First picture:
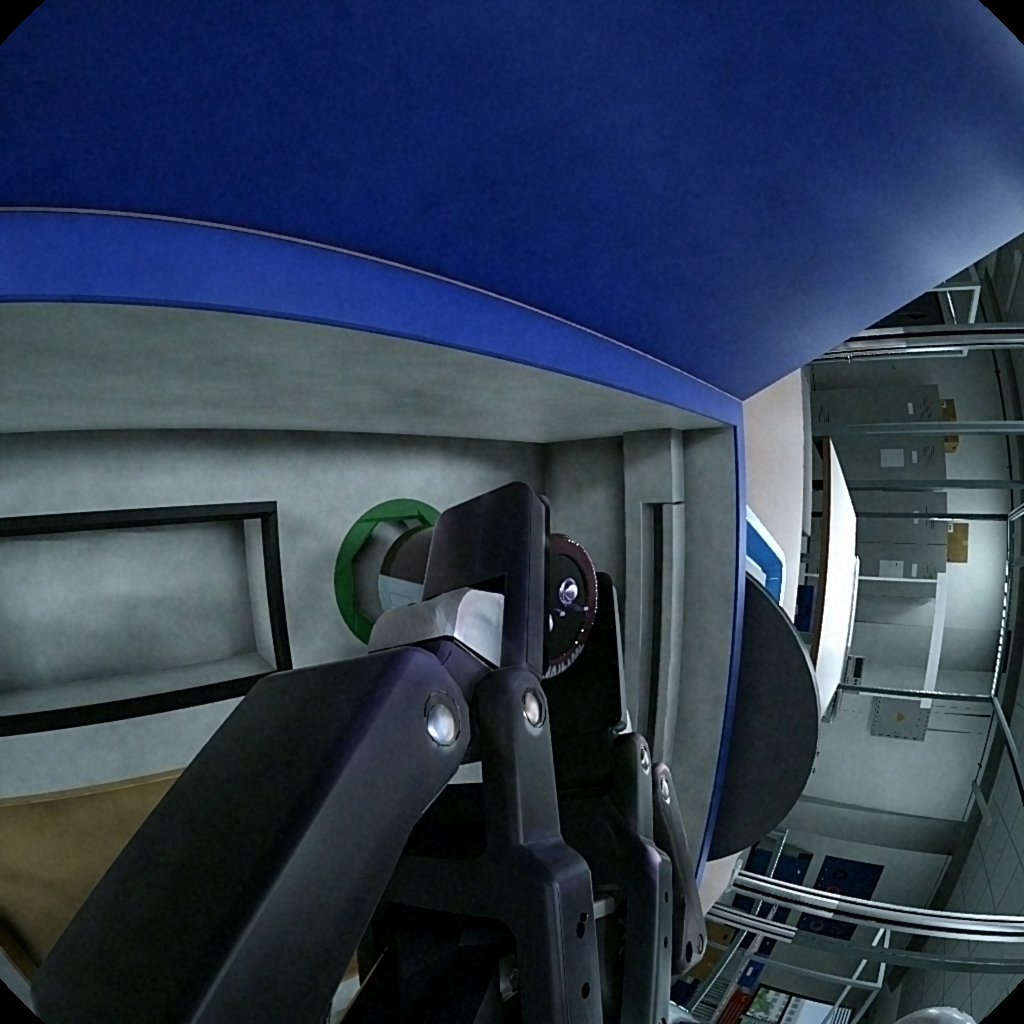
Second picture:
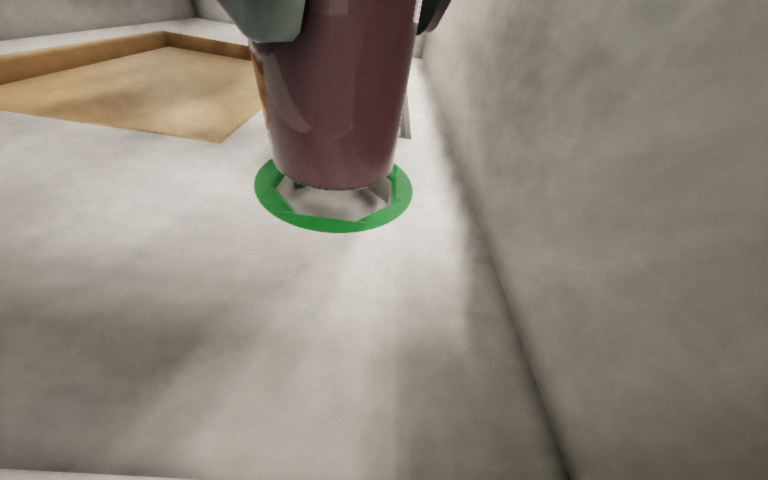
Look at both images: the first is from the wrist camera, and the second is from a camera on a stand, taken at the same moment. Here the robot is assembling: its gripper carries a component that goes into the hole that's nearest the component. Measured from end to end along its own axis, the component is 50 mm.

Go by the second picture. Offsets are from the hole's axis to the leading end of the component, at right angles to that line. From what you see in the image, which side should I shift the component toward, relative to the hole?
The right

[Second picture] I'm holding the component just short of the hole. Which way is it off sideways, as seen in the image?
Left.

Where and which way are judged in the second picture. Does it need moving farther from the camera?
Yes.
